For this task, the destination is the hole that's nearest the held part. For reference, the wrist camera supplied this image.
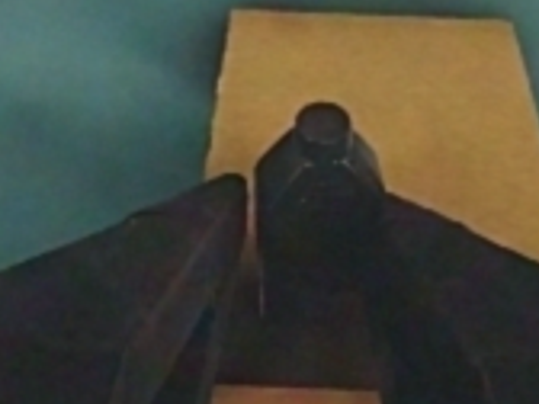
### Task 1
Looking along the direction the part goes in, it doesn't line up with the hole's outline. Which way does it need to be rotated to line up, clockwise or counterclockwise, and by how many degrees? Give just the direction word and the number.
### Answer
clockwise 10.6
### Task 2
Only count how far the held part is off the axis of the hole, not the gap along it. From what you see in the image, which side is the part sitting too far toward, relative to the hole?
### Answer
The left
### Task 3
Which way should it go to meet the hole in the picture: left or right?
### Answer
Right
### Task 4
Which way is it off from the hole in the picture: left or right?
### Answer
Left
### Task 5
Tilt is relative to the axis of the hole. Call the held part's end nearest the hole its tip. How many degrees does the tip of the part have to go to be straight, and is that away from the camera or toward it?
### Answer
13.4°, toward the camera
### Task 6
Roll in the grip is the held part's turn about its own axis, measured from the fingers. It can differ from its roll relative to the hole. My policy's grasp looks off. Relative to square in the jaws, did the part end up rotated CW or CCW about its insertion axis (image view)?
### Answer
CCW
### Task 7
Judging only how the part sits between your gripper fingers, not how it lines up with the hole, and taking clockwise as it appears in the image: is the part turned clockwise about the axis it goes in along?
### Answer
No
